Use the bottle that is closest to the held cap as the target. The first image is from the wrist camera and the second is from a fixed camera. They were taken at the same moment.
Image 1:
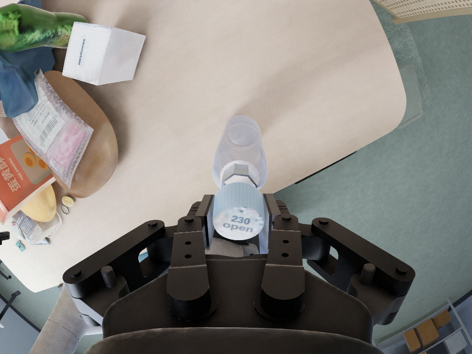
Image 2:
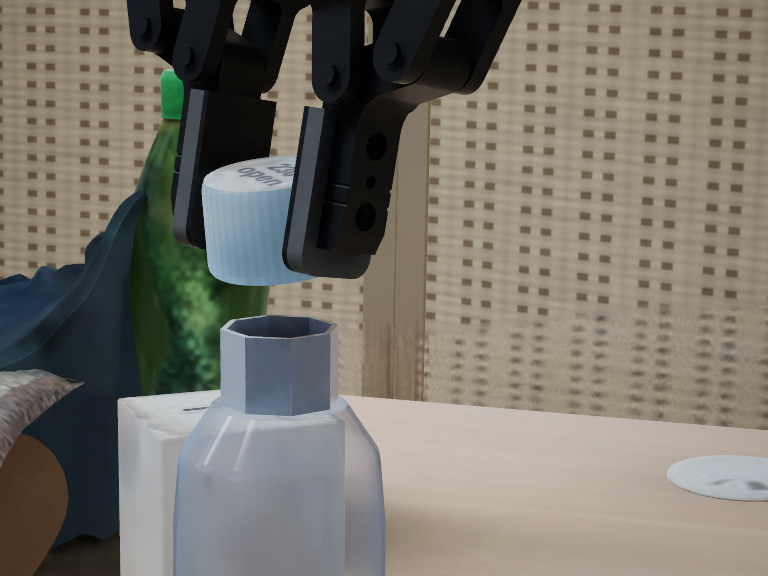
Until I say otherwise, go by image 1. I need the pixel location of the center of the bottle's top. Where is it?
[238, 190]
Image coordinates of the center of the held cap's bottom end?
[238, 200]
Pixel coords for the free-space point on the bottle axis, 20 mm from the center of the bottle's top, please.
[238, 204]
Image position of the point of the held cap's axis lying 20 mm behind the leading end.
[238, 221]
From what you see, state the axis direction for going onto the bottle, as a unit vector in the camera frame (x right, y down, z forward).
[0.04, -0.44, 0.90]
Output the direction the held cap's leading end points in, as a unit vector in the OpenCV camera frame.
[0.01, -0.58, 0.81]
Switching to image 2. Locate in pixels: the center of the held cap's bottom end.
[280, 263]
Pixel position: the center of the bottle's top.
[279, 326]
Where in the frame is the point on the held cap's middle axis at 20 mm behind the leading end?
[271, 182]
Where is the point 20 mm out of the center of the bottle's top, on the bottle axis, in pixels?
[279, 244]
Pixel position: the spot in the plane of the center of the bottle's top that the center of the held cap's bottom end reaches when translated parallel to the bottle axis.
[280, 326]
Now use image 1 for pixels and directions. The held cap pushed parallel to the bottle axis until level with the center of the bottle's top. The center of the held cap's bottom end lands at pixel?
[239, 190]
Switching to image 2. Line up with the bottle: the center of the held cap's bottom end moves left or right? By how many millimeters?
left, 0.2 mm
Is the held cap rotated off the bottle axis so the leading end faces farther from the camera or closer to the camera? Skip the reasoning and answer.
farther
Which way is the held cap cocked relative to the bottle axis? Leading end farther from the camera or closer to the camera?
farther
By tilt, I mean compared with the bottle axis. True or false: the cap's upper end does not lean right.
true
